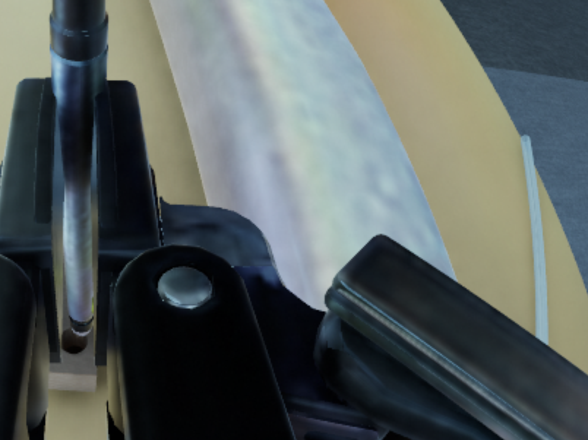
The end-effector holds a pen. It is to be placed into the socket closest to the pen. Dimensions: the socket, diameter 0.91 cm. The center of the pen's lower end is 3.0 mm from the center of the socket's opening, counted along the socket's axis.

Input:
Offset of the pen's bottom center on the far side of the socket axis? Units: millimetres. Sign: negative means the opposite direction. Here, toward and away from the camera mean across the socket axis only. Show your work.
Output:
Bottom at x=81, y=326, socket at x=73, y=340
Gap along the axis ≈ 3.0 mm
Pushed straight in, it lands at x=81, y=329
Its miss has a component of 10.7 px away from the camera
Scale that way ≈ 2.91 px/mm
Offset = 10.7 / 2.91 = 3.7 mm
Answer: 3.7
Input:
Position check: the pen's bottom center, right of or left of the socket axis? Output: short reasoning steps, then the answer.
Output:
Bottom at x=81, y=326, socket at x=73, y=340
Gap along the axis ≈ 3.0 mm
Pushed straight in, it lands at x=81, y=329
Its miss has a component of 8.7 px right
Scale that way ≈ 3.1 px/mm
Offset = 8.7 / 3.1 = 2.8 mm
Answer: Right
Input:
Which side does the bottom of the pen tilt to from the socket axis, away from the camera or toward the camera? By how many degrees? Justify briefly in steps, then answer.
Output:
Bottom at x=81, y=326
50 mm back along its center line: x=80, y=261
If it were straight, that would be at x=81, y=258
The difference has a component of 2.8 px toward the camera
At about 3.77 px/mm, that's 2.8 / 3.77 = 0.7 mm
Its back end leans asin(0.7 / 50) = 1° that way, so its bottom points away from the camera
Answer: Away, 1 degree
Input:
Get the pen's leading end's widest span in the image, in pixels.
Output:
20 px
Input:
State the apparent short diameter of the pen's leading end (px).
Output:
19 px
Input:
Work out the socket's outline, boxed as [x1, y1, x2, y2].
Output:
[59, 327, 87, 354]
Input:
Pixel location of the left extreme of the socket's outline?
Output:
x=59, y=341
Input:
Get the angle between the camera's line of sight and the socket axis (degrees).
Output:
17 degrees
